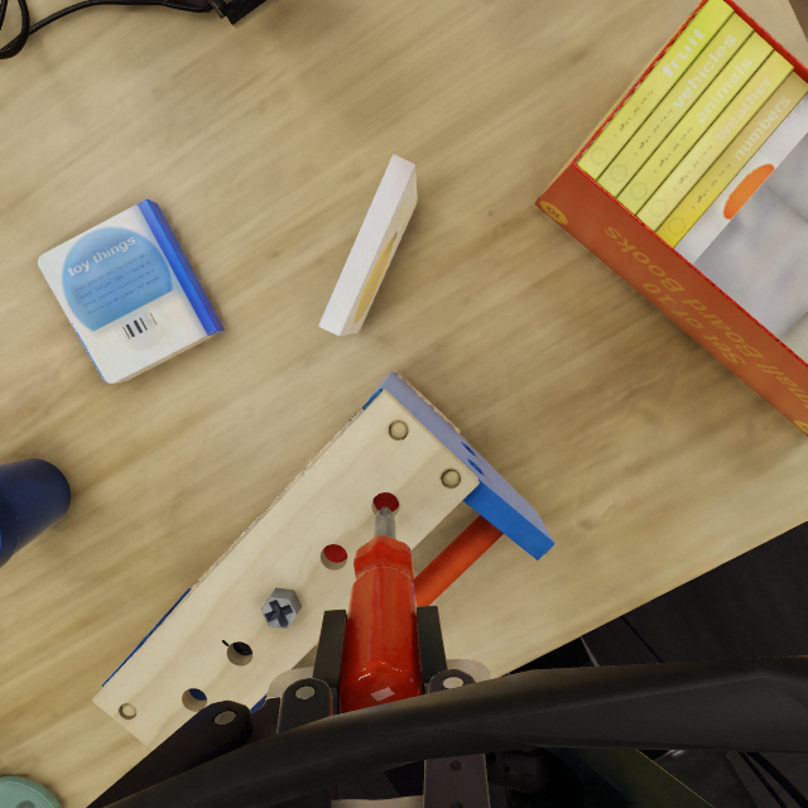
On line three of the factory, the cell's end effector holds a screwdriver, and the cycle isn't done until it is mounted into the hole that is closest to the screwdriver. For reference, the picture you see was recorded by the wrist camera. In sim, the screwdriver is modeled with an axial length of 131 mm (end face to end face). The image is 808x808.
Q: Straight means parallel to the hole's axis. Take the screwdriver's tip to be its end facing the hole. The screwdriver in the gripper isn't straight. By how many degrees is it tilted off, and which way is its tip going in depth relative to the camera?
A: 3°, tip toward the camera
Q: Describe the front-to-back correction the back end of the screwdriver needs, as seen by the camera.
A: Leaning toward the camera
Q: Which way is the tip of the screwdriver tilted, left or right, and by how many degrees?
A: Left, 5 degrees
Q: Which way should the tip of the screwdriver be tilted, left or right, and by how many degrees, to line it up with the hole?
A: Right, 5 degrees
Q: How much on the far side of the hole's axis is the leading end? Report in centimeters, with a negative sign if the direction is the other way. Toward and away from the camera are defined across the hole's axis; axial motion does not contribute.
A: -0.1
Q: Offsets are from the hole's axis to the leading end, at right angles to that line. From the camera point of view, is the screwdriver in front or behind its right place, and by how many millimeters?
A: In front, 1 mm
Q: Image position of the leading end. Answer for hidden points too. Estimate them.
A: (385, 510)
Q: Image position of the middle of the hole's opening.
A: (385, 506)
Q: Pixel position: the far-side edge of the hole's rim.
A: (382, 519)
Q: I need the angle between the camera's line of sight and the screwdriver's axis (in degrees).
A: 24
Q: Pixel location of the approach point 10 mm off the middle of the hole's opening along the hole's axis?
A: (383, 512)
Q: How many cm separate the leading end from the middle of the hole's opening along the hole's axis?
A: 0.9 cm
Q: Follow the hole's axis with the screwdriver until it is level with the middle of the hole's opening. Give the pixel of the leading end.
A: (386, 504)
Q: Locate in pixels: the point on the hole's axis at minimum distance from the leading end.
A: (384, 512)
